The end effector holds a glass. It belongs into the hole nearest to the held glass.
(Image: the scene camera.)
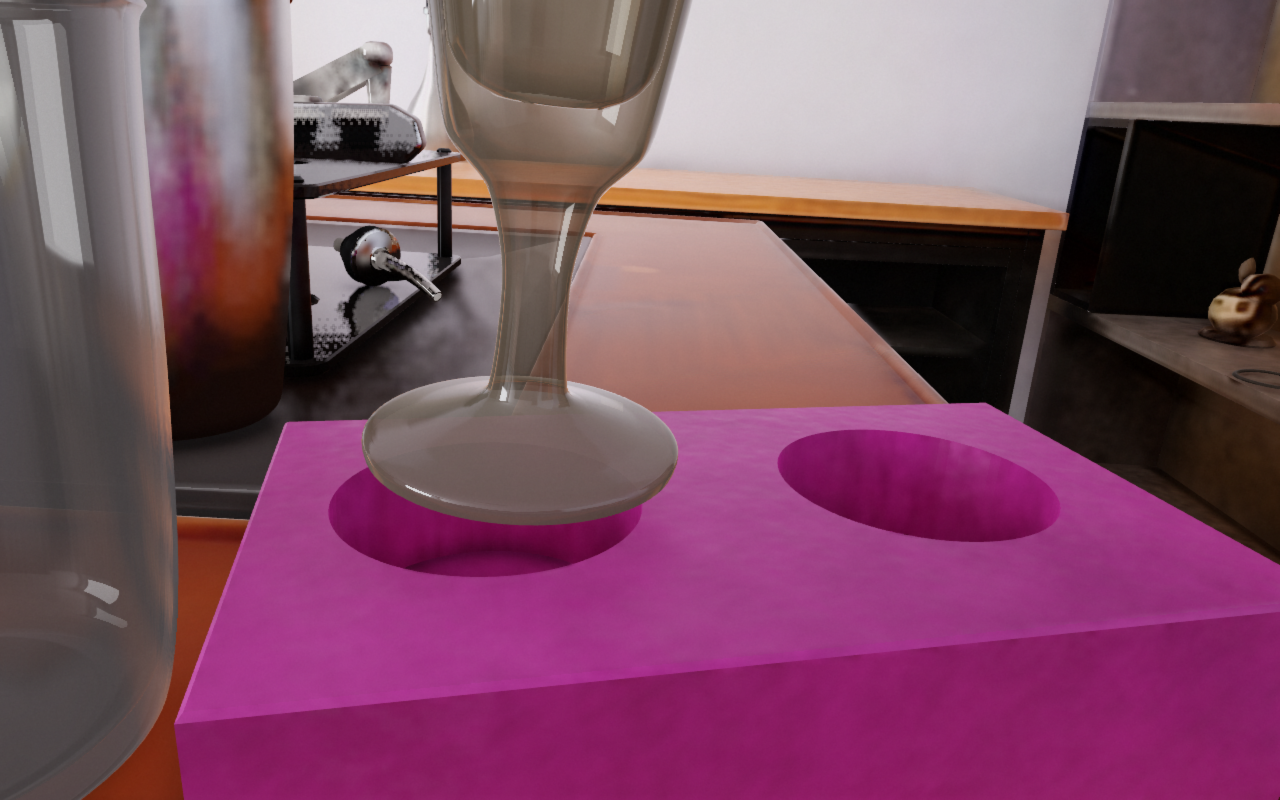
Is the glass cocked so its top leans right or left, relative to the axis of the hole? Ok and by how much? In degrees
2.2 deg right
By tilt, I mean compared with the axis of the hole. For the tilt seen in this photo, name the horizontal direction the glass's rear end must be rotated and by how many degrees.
Left, 2.2°
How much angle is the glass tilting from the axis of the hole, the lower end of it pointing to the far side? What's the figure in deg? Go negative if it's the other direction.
3.6
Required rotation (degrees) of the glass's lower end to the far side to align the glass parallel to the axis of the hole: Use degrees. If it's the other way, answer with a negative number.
-3.6
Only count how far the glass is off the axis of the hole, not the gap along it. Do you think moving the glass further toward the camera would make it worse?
Yes
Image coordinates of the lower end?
(523, 447)
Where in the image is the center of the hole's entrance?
(489, 498)
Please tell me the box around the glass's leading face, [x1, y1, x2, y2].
[362, 389, 676, 527]
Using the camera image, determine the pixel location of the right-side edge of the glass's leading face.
(674, 452)
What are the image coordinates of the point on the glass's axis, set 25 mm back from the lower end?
(534, 266)
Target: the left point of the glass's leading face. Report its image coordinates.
(363, 441)
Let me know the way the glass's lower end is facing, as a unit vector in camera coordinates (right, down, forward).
[-0.10, 0.92, 0.37]
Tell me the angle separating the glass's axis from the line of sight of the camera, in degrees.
64.5
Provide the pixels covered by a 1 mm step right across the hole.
7.2
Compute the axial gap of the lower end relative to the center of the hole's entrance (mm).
8.7
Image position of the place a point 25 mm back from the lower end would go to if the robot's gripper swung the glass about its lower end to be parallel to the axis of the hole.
(526, 263)
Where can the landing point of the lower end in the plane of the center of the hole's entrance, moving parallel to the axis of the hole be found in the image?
(522, 506)
